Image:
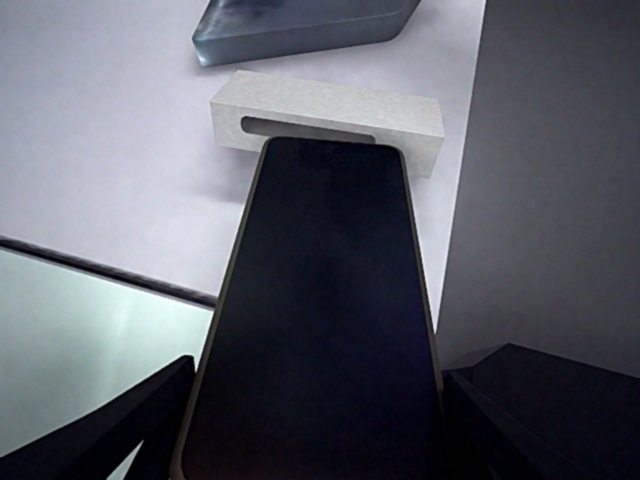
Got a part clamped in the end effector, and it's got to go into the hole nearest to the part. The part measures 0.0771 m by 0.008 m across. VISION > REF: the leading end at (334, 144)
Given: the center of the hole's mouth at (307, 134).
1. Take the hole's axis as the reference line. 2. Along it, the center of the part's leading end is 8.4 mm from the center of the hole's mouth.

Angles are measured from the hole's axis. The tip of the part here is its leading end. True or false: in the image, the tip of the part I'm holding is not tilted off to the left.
False

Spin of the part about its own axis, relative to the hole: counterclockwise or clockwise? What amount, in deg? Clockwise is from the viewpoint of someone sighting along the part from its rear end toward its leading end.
counterclockwise, 1°

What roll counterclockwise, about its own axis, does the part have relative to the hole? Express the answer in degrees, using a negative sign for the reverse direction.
1

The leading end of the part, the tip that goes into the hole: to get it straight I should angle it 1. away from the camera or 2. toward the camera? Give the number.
1

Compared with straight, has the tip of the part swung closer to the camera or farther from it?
closer

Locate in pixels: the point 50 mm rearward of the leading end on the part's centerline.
(330, 204)

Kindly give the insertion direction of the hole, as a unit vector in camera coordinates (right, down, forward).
[0.16, -0.69, 0.71]

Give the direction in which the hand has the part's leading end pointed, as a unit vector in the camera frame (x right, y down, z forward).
[0.06, -0.74, 0.67]

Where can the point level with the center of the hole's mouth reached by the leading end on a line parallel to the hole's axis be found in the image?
(336, 136)

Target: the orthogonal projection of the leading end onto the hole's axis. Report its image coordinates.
(304, 141)
